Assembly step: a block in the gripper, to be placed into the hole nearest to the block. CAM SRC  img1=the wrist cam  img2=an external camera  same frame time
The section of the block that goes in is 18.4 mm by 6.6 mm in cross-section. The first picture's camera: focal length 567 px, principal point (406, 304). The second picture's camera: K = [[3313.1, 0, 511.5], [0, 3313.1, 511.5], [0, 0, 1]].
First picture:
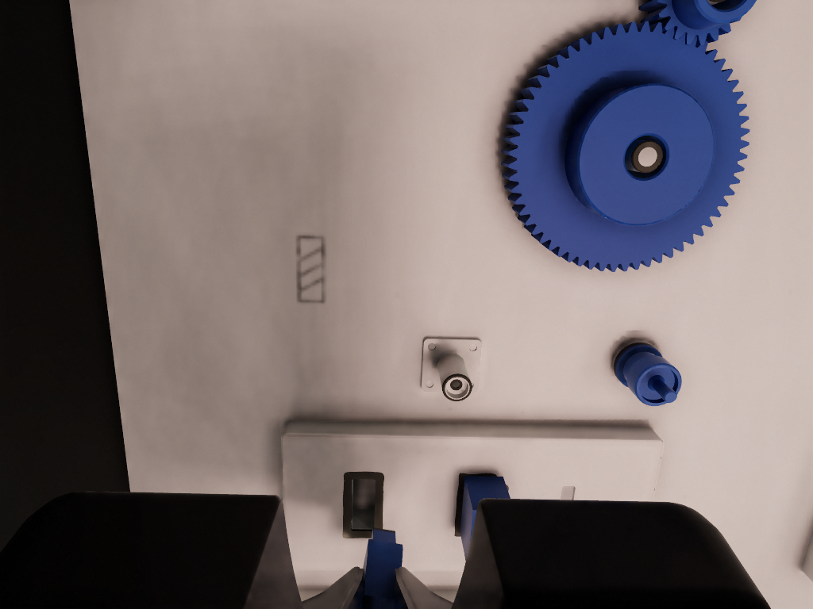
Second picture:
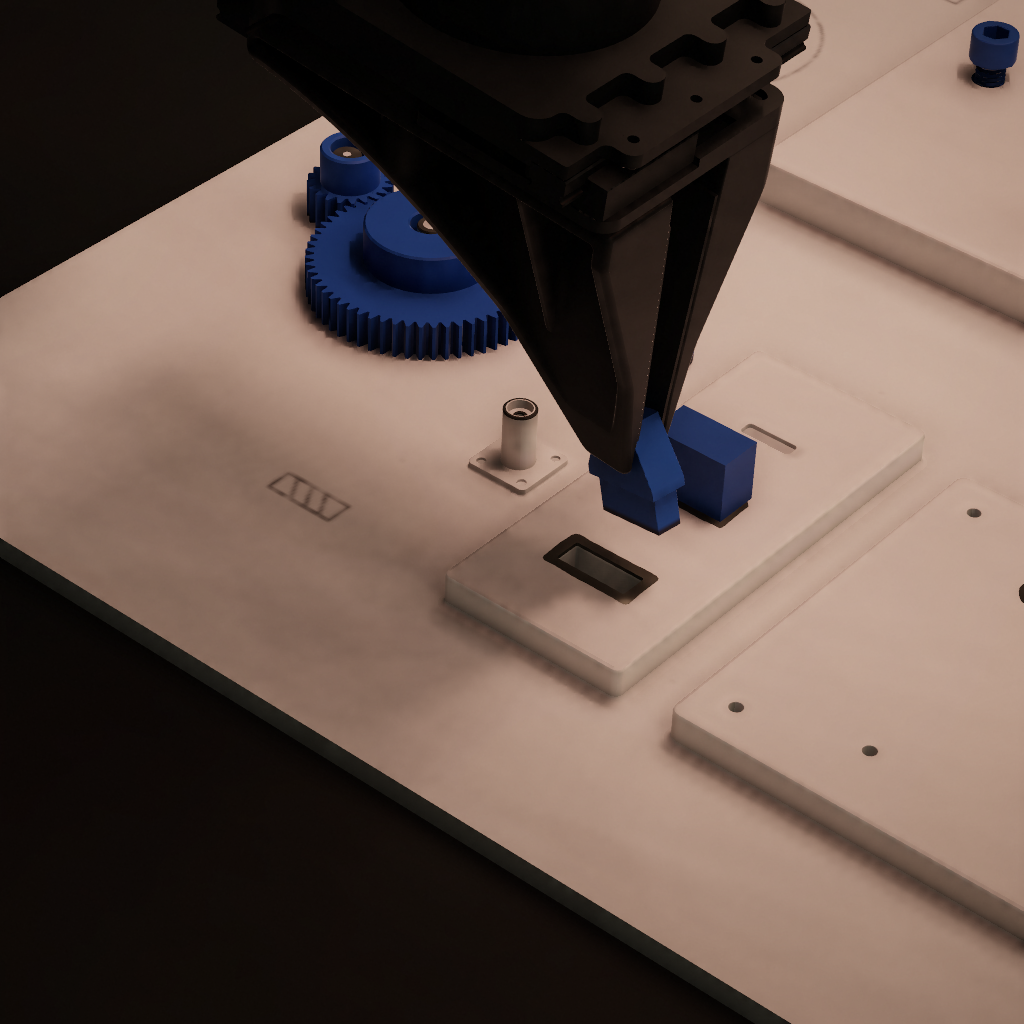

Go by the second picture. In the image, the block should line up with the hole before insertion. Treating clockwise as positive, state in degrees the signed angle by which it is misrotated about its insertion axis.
+9.3°
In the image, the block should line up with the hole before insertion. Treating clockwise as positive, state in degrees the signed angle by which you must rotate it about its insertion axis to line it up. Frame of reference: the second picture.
-9.3°
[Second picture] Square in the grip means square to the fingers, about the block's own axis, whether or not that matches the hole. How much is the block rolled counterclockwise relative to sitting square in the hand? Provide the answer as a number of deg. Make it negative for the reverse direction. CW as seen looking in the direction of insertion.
-9.2
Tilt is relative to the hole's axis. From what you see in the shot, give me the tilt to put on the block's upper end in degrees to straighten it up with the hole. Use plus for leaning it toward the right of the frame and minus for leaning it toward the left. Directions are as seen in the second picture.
10.2°
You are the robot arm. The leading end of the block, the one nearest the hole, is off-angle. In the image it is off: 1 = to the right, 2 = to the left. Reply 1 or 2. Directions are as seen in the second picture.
1
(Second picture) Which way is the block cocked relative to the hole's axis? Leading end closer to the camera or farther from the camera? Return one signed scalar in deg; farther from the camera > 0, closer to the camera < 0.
-7.3
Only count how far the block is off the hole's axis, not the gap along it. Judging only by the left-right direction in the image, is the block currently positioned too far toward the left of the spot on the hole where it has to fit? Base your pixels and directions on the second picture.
No
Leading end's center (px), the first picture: (378, 559)
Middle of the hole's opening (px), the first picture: (363, 505)
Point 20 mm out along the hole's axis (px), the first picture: (360, 551)
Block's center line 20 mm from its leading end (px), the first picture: (377, 601)
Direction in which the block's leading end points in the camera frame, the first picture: [-0.04, -0.09, 1.00]
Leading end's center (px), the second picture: (641, 516)
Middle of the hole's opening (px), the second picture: (600, 568)
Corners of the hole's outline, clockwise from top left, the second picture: (555, 557), (576, 541), (644, 578), (623, 594)
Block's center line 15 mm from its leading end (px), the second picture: (633, 457)
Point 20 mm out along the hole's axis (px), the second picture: (604, 497)
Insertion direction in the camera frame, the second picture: [-0.03, 0.79, 0.62]
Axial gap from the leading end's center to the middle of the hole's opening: 15 mm
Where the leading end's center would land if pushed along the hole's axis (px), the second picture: (637, 570)
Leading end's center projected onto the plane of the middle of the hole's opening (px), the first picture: (378, 523)
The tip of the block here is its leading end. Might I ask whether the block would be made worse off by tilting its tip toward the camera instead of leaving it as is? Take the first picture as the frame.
No
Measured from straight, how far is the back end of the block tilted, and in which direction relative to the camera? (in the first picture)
12.5°, toward the camera
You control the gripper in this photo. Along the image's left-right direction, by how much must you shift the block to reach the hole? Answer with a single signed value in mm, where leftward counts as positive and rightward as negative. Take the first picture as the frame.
+5 mm
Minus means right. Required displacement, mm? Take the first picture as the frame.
5 mm
